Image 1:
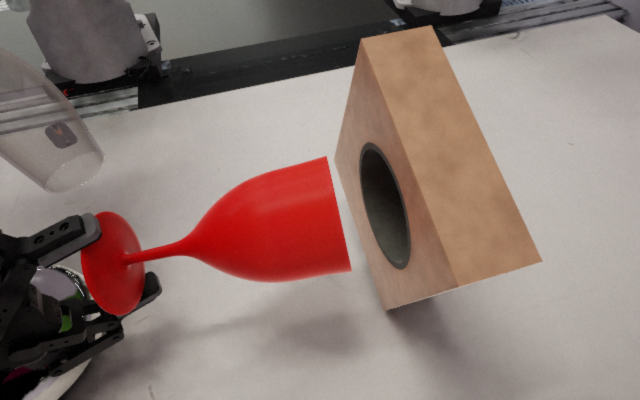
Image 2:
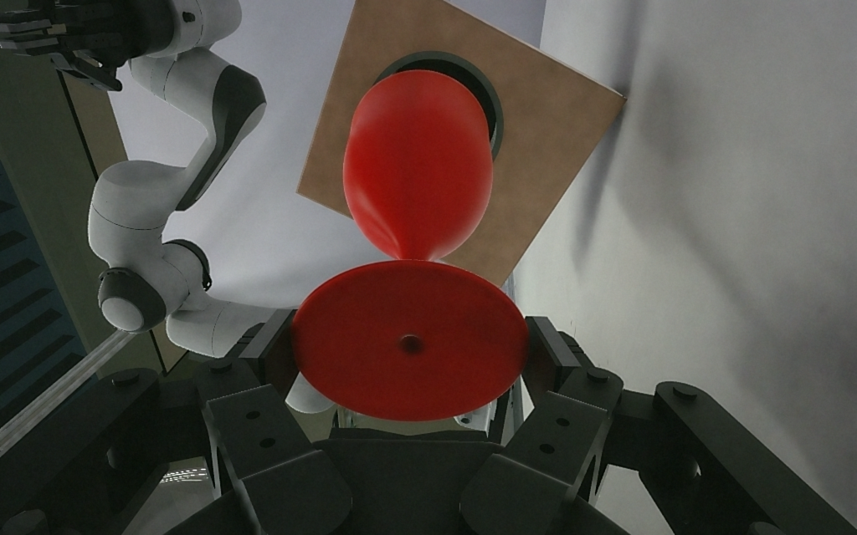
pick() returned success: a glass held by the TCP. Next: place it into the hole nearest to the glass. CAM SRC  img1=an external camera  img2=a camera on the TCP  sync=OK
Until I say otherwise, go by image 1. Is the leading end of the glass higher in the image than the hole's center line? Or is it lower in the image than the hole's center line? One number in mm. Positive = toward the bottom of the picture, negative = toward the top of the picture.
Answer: -3
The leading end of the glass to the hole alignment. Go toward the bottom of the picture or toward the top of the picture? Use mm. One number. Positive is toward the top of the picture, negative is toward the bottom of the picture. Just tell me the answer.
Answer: -3
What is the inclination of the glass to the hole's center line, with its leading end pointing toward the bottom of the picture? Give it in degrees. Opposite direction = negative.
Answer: 2
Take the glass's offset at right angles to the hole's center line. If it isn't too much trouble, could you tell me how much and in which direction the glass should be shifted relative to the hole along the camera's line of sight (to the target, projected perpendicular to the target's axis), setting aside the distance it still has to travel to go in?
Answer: 3 mm away from the camera
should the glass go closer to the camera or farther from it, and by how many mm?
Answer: farther from the camera, 3 mm
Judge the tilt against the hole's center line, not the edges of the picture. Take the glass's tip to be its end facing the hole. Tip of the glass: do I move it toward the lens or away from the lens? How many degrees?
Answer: Away from the lens, 11°
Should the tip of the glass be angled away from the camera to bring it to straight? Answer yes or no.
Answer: yes
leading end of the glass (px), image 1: [339, 213]
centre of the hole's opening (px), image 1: [381, 206]
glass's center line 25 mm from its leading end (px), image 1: [305, 220]
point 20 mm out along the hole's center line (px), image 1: [355, 213]
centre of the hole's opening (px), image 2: [432, 128]
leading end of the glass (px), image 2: [419, 141]
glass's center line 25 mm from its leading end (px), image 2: [418, 159]
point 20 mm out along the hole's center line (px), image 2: [428, 136]
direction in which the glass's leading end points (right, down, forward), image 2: [0.00, -0.63, 0.78]
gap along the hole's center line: 32 mm
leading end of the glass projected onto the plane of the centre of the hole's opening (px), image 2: [426, 129]
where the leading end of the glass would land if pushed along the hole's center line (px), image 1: [381, 202]
